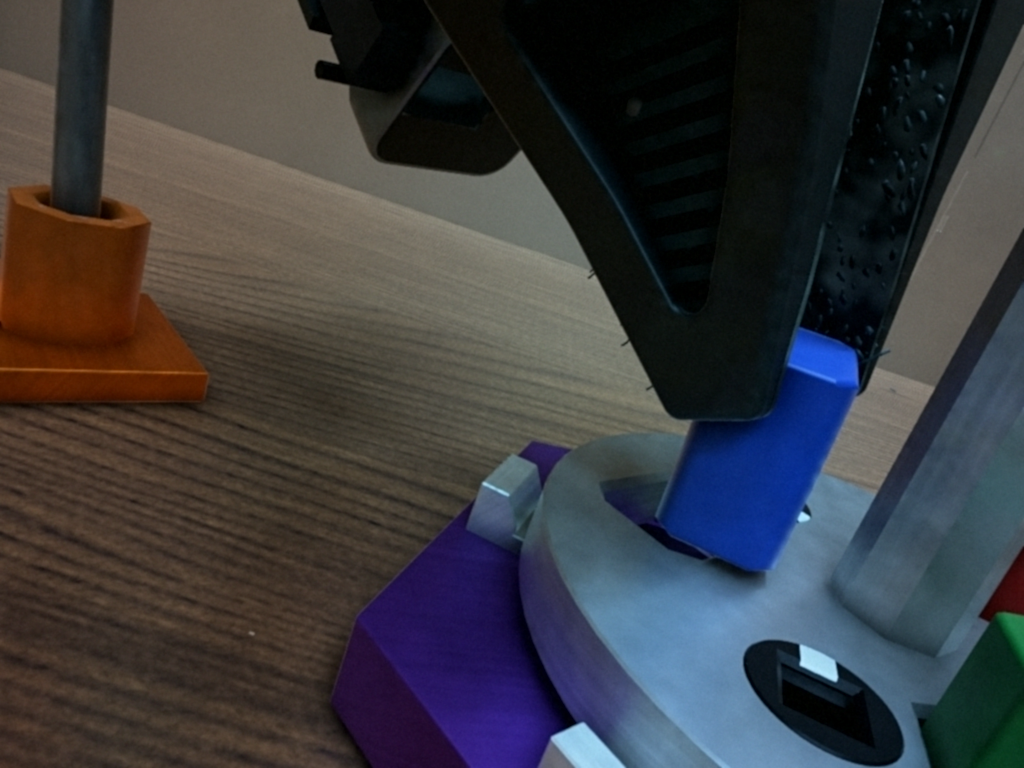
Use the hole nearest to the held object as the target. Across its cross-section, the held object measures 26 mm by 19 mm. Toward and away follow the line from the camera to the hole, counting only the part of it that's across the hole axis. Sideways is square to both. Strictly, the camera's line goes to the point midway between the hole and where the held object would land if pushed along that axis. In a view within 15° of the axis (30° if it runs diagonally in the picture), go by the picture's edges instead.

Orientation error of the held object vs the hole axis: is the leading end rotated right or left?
right
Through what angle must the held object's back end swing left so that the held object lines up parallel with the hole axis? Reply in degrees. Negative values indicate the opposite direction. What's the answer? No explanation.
-2
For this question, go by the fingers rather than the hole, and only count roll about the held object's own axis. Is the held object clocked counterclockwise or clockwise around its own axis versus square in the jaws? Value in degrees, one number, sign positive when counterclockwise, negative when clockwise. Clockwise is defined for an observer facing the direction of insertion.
24
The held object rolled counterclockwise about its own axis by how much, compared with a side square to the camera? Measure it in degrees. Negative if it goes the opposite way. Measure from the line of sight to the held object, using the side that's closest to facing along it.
1
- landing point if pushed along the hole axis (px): (714, 533)
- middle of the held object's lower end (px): (720, 520)
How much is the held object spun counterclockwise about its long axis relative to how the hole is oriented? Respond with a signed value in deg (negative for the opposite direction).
25
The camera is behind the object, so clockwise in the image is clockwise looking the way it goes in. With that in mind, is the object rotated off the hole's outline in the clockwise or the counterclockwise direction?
It's rotated off in the counterclockwise direction.
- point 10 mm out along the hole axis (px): (708, 460)
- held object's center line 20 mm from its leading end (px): (766, 413)
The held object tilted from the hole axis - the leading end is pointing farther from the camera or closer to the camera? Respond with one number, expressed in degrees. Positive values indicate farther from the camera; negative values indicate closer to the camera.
3
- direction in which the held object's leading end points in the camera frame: [-0.25, 0.90, 0.37]
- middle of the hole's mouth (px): (685, 510)
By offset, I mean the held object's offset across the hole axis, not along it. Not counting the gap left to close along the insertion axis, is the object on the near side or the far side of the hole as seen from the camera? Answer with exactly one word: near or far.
near
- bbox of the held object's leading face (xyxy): [648, 469, 783, 584]
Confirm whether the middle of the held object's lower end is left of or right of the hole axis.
right
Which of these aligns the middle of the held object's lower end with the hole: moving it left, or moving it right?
left
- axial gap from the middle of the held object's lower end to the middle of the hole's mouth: 3 mm
